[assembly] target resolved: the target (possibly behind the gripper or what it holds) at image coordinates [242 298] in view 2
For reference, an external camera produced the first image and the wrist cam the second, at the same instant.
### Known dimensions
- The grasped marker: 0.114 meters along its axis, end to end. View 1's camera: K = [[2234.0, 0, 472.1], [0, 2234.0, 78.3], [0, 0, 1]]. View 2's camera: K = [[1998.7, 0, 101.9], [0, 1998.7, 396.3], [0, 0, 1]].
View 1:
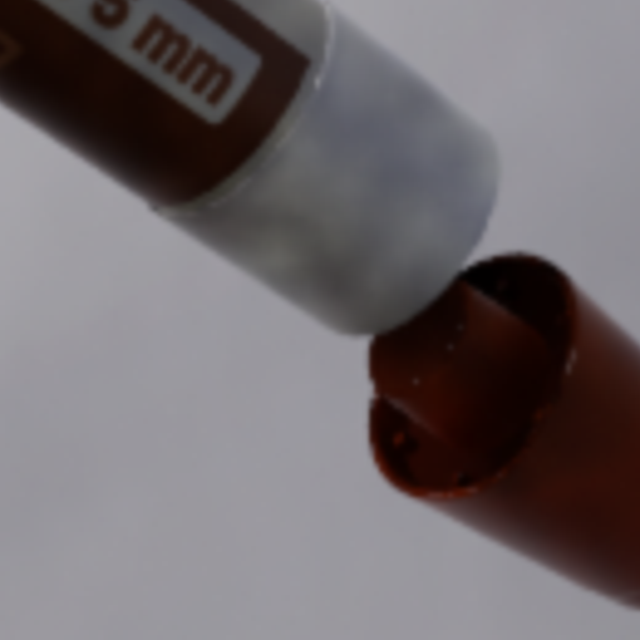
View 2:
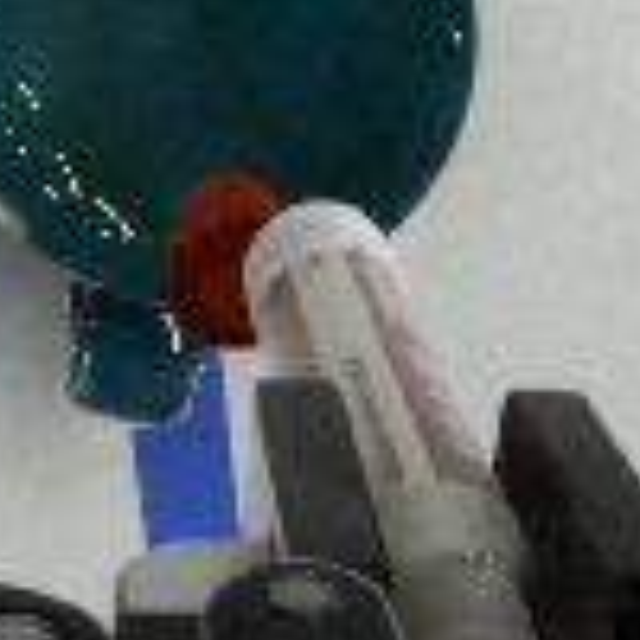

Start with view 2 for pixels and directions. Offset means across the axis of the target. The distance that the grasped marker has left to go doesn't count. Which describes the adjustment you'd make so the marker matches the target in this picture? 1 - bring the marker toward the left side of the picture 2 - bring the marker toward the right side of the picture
1
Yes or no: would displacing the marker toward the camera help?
No
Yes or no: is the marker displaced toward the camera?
Yes
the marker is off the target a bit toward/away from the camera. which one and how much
toward, 1 mm
